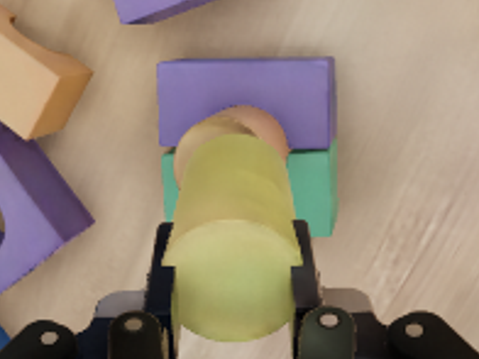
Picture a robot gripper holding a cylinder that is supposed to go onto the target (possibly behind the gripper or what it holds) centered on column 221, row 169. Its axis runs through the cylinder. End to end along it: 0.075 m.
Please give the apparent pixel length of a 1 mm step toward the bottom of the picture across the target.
2.6
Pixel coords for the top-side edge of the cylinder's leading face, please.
(235, 132)
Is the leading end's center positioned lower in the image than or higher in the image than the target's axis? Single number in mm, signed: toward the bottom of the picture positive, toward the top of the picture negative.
3.0
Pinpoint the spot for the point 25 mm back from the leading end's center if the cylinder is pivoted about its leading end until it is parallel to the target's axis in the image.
(218, 199)
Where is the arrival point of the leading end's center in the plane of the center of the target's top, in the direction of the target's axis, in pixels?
(240, 178)
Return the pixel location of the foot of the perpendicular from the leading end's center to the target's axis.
(216, 173)
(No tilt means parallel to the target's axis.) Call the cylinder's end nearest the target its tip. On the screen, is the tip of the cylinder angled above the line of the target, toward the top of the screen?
Yes
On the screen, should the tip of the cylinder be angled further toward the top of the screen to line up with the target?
No
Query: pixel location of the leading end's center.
(235, 182)
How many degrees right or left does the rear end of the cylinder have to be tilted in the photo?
12° left.
